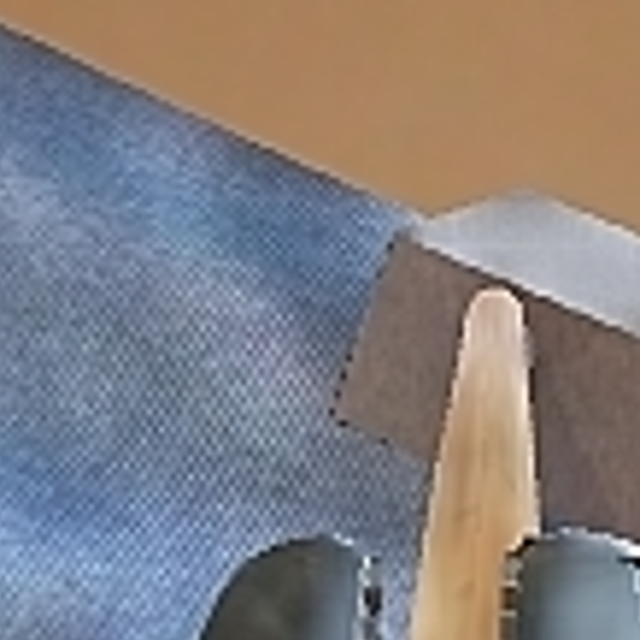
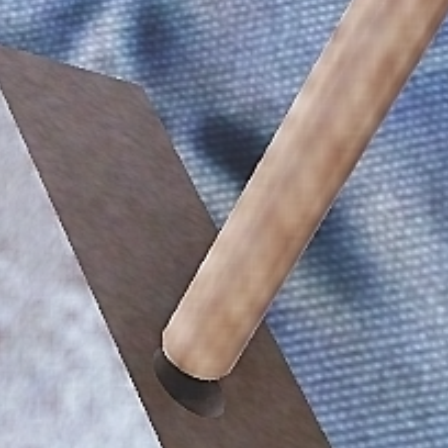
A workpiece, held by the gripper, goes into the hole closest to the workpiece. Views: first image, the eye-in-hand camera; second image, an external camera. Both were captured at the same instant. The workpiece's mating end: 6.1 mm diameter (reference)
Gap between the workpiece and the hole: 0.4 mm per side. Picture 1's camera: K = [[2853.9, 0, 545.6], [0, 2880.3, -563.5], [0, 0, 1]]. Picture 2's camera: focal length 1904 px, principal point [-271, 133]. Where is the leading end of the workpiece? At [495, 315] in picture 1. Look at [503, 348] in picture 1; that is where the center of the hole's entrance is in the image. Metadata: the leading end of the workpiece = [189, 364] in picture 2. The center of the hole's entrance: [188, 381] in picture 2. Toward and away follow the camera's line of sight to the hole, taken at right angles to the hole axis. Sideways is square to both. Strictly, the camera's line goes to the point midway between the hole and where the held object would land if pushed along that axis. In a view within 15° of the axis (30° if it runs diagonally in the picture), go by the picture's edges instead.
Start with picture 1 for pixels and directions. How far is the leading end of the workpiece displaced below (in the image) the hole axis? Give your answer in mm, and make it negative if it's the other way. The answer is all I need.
-3.3
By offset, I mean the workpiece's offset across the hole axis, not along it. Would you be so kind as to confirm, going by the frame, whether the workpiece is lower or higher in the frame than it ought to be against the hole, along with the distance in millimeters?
Higher, 3.3 mm
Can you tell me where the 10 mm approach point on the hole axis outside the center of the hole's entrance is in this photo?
[479, 361]
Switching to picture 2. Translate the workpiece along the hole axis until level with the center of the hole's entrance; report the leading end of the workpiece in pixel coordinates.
[163, 389]
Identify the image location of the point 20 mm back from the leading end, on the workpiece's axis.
[316, 147]
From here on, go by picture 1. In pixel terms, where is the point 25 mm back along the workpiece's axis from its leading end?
[493, 348]
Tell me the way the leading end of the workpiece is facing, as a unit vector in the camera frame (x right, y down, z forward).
[-0.01, 0.18, 0.98]
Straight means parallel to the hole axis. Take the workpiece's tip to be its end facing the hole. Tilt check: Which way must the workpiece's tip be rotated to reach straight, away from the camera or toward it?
The tip must be rotated 12° toward the camera.
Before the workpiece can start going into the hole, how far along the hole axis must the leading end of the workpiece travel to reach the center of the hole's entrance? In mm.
3.2 mm
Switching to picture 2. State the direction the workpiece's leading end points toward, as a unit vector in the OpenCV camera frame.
[-0.35, 0.83, 0.43]
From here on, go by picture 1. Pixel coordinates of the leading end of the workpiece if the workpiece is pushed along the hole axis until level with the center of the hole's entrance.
[502, 312]
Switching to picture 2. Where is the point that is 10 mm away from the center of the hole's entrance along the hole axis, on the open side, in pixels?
[270, 301]
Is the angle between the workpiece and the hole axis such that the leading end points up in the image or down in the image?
down
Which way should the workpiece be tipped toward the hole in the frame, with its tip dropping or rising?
rising
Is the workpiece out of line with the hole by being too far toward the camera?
Yes
